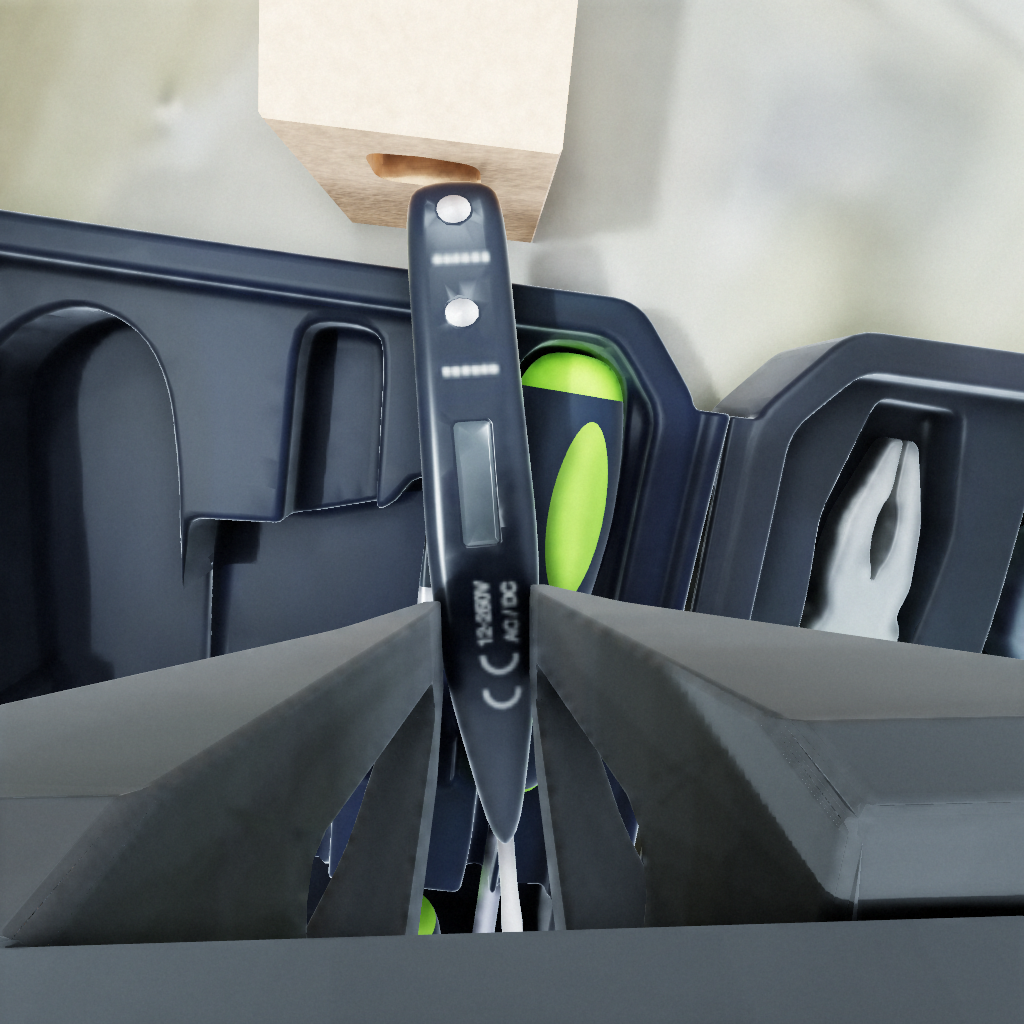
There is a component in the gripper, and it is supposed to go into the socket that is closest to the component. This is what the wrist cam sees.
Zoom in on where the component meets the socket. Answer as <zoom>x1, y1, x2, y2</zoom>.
<zoom>180, 60, 780, 660</zoom>
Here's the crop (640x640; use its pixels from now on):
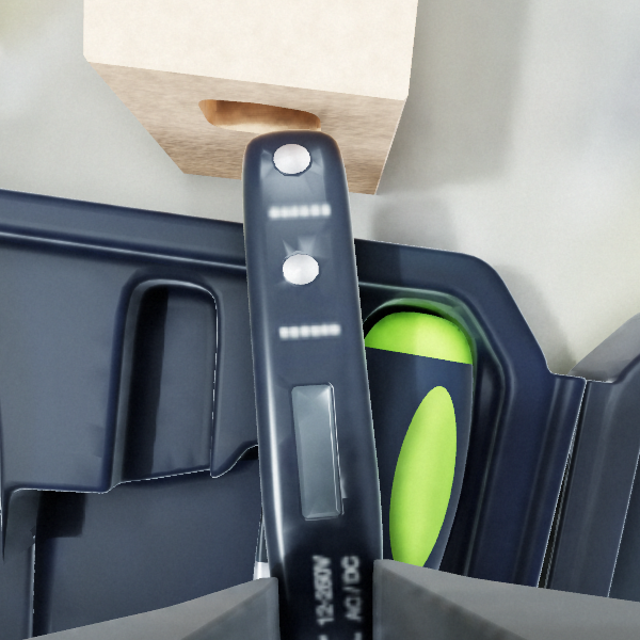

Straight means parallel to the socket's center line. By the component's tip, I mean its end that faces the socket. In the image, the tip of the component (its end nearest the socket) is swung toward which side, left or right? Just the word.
left

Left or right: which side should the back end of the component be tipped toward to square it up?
Left

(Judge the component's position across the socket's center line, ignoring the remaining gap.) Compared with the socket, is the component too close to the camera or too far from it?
Too close
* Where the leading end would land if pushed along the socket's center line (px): (292, 113)
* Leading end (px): (291, 137)
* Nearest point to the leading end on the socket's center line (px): (260, 142)

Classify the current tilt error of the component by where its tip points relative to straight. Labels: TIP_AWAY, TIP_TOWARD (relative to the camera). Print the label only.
TIP_AWAY

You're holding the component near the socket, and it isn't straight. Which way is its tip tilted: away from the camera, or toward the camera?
away
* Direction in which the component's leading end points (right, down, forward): [-0.08, -0.99, -0.10]

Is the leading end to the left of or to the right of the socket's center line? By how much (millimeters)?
Right, 4.3 mm

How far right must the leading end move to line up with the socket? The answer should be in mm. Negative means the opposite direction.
-4.3
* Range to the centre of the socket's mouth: 11.1 cm
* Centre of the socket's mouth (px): (262, 119)
